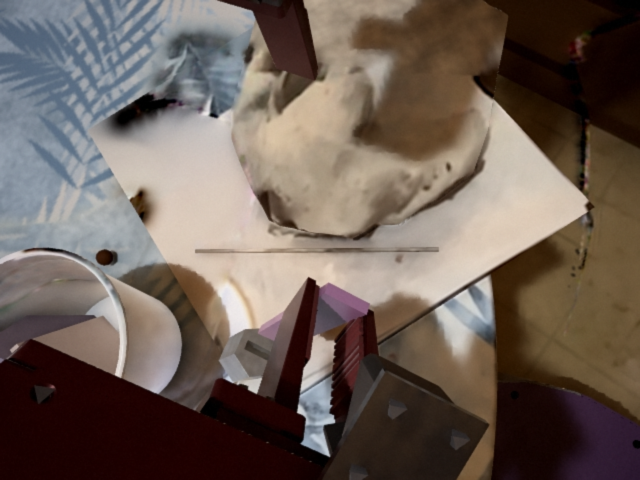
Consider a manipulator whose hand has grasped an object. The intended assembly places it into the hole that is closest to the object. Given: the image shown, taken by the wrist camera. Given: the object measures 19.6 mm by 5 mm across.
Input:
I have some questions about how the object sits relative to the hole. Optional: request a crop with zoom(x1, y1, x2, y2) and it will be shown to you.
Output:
zoom(210, 290, 310, 390)
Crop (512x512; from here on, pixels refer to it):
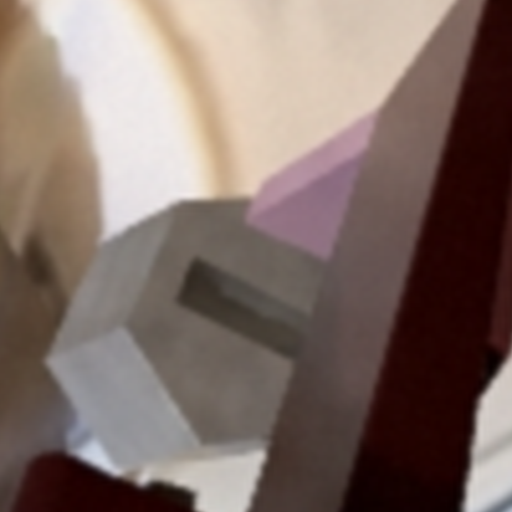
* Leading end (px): (328, 237)
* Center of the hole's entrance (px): (256, 315)
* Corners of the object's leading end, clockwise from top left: (261, 182), (410, 252), (394, 292), (244, 222)
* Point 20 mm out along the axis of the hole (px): (314, 292)
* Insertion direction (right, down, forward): [-0.46, 0.34, 0.82]
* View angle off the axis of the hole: 22°
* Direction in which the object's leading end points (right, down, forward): [-0.38, 0.33, 0.87]
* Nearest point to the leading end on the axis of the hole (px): (349, 279)
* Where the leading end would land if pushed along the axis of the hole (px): (236, 277)
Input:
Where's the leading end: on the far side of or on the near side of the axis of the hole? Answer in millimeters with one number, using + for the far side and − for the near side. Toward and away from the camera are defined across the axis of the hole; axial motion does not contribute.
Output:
-0.7
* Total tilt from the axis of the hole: 5°
